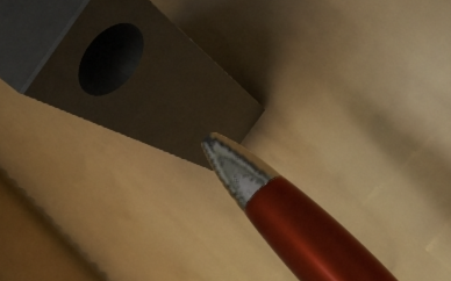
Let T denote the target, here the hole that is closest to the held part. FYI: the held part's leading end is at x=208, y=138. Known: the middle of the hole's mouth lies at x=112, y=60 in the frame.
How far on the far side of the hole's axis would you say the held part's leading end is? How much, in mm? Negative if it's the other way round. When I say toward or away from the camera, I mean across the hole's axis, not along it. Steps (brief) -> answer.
Leading end at x=208, y=138, hole at x=112, y=60
Gap along the axis ≈ 21.5 mm
Pushed straight in, it lands at x=121, y=71
Its miss has a component of 13.4 px to the far side
Scale that way ≈ 3.26 px/mm
Offset = 13.4 / 3.26 = 4.1 mm
Answer: 4.1
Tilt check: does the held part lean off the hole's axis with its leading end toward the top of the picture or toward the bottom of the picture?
Up
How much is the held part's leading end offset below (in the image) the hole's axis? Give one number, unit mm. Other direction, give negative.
0.6
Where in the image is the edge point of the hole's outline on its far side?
x=131, y=75
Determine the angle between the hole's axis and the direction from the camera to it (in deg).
57°
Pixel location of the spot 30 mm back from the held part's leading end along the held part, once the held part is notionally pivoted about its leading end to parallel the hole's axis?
x=334, y=235
